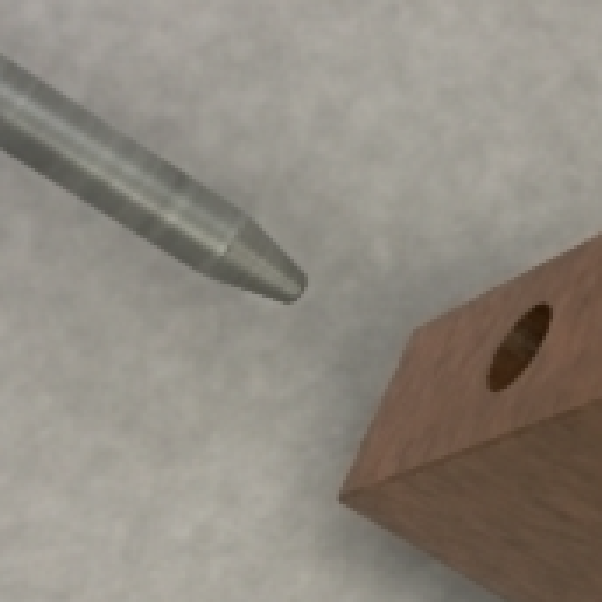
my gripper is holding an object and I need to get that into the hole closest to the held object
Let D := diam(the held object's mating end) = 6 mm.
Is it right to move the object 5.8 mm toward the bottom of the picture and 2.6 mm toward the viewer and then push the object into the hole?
Not yet. That move goes the wrong way. Move the object 5.8 mm toward the top of the picture and 2.6 mm toward the viewer. Then slide it straight in.

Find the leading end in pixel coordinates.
x=300, y=291

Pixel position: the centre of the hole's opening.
x=519, y=347

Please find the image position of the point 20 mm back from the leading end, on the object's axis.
x=79, y=151

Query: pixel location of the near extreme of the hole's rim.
x=535, y=356

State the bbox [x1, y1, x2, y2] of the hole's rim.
[487, 302, 552, 392]

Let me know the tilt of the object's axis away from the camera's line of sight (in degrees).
77°

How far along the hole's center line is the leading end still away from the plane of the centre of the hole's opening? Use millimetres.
17.1 mm

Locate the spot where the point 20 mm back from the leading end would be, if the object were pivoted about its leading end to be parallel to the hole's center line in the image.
x=79, y=150

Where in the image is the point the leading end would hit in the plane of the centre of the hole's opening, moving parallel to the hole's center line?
x=471, y=400

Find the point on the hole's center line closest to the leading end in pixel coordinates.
x=346, y=233
